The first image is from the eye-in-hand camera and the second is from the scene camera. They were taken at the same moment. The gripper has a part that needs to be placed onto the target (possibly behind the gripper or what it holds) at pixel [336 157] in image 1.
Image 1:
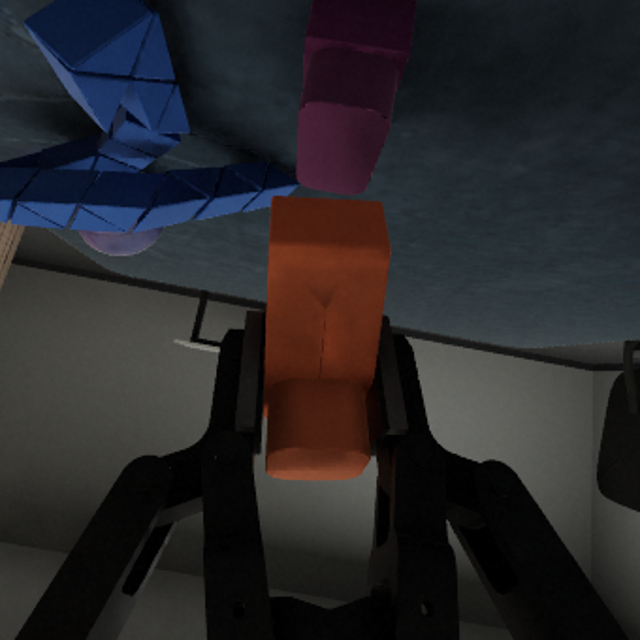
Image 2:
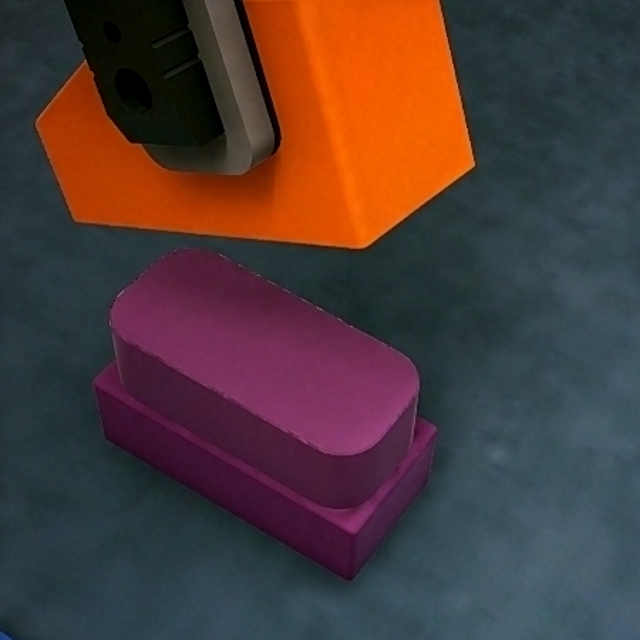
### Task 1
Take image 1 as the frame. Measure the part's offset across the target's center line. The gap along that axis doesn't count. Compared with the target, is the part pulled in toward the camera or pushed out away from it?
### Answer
Pushed out

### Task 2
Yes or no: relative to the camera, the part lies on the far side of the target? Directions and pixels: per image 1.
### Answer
Yes

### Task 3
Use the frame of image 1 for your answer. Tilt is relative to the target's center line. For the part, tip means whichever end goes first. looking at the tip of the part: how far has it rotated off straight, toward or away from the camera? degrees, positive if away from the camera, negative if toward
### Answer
+26°

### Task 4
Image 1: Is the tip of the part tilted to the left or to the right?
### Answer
The tip is tilted to the left.

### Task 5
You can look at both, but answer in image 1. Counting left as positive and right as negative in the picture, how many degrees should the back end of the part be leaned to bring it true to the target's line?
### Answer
9°
